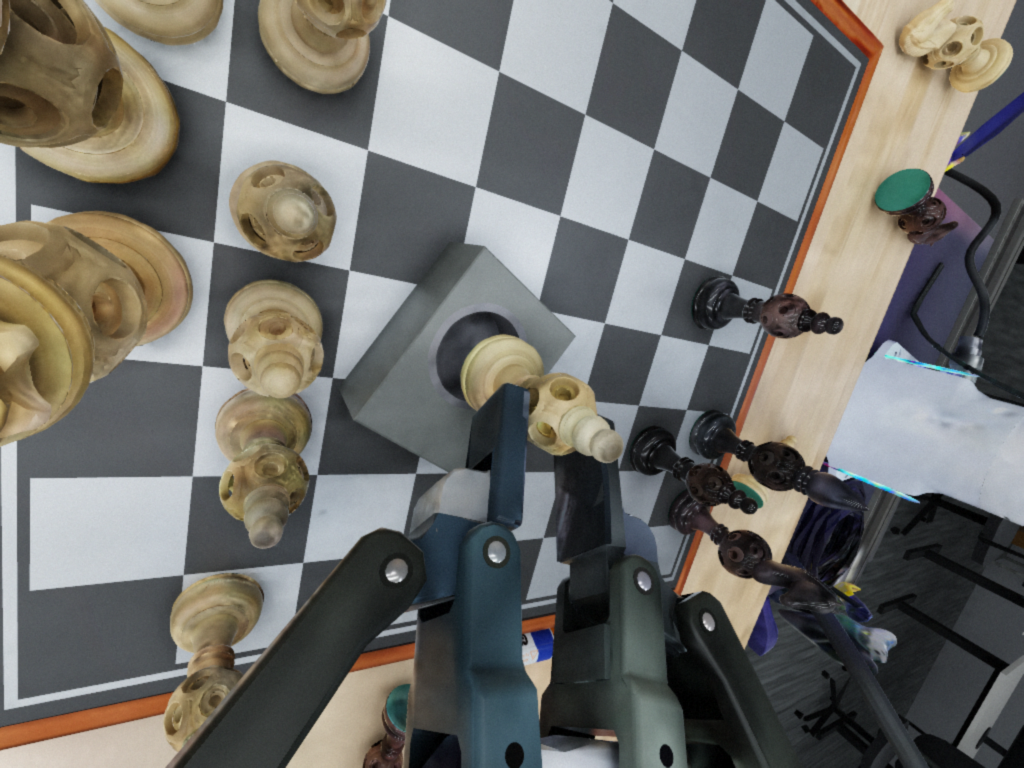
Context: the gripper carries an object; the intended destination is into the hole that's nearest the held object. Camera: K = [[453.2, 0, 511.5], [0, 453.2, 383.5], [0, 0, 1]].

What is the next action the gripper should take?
Tilt the object's tail end 3 deg to the right and 3 deg toward the bottom of the picture, pivoting on its leading end. Shift the object 0.0053 m to the left and 0.0061 m toward the top of the picture. Then guide it straight in.
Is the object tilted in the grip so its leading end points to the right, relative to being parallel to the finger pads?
No
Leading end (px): (497, 374)
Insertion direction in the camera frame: [-0.46, -0.31, 0.83]
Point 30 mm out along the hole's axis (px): (522, 384)
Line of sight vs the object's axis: 28 deg
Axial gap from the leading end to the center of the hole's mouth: 0.0024 m
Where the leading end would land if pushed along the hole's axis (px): (494, 372)
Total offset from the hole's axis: 0.0081 m
